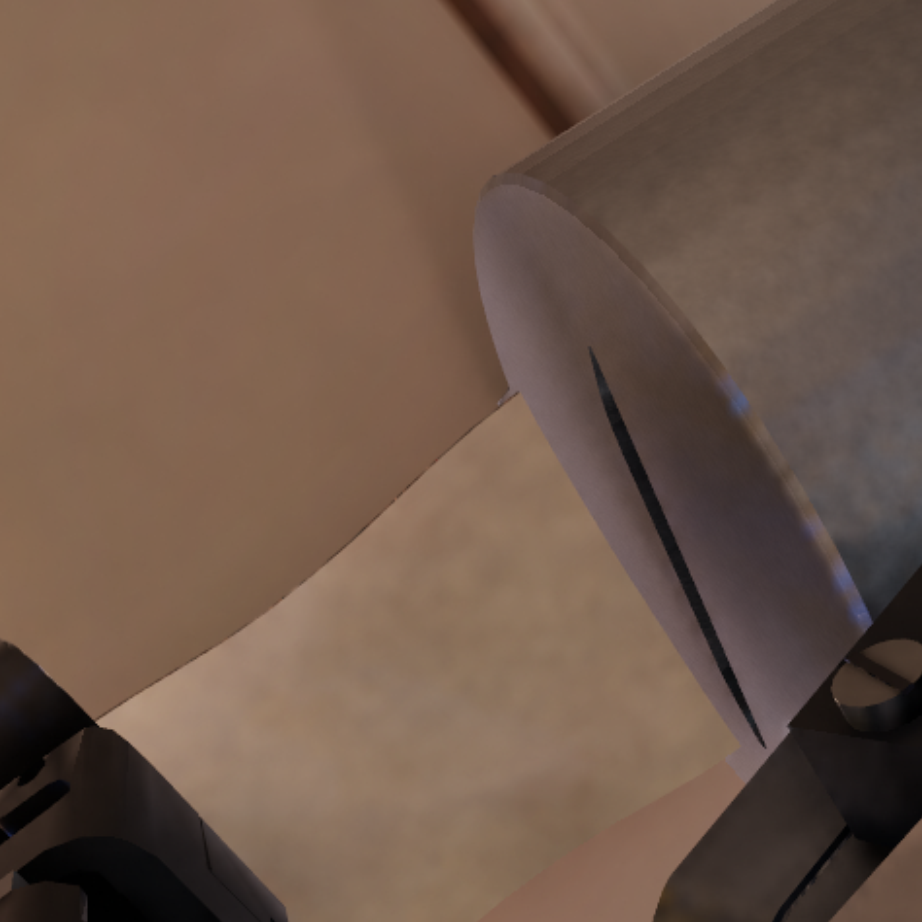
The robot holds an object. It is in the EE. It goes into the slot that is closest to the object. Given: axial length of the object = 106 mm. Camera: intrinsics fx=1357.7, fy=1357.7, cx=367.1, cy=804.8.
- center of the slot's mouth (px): [676, 559]
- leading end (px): [636, 575]
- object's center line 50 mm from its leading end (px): [309, 813]
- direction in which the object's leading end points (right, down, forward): [0.81, -0.59, -0.08]
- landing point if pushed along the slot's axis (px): [669, 555]
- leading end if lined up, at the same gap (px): [643, 579]
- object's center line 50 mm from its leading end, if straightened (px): [289, 786]
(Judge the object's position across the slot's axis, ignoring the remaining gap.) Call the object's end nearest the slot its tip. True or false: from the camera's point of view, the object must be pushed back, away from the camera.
False
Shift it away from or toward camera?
Toward
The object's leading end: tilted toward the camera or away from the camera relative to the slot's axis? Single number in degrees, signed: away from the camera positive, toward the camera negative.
-2
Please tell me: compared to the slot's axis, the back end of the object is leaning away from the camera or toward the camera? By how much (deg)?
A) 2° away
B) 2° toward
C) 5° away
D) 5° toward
A
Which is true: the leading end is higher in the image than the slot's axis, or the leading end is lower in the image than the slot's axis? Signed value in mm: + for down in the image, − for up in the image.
-1
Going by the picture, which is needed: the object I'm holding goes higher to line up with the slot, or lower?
lower
